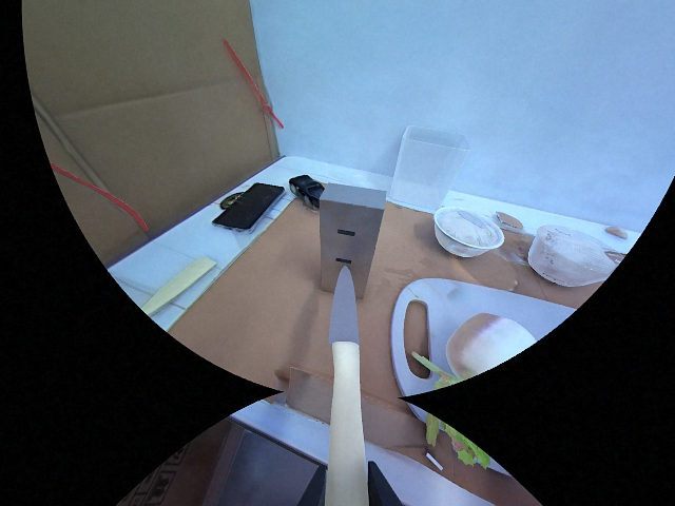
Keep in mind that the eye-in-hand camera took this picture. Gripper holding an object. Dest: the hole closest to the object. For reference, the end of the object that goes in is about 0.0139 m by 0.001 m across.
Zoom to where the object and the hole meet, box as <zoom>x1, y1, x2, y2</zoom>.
<zoom>280, 220, 390, 330</zoom>
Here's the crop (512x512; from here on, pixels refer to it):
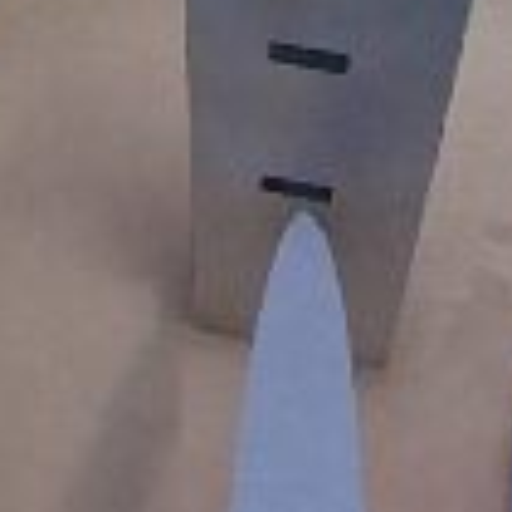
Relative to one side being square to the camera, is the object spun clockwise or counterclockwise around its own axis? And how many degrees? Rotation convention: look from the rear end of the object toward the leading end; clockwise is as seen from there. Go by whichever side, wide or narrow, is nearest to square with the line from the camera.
Can't tell exactly from this view: probably between 25.0° clockwise and 5.0° counterclockwise. A closer look or another angle would help.
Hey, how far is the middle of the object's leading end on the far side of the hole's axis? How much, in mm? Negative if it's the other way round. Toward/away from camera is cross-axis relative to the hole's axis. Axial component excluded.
2.2
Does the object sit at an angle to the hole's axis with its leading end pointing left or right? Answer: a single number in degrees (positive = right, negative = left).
-7.9
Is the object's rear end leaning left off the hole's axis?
No
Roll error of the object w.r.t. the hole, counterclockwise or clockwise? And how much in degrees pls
Unclear from this view: somewhere between 27.0° clockwise and 3.0° counterclockwise. A closer look or another angle would help.
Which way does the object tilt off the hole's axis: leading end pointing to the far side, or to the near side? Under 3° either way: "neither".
Far side
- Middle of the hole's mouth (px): (295, 189)
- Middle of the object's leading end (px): (303, 213)
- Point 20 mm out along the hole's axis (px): (278, 249)
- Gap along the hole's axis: 5.1 mm
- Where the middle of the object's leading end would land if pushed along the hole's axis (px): (307, 198)
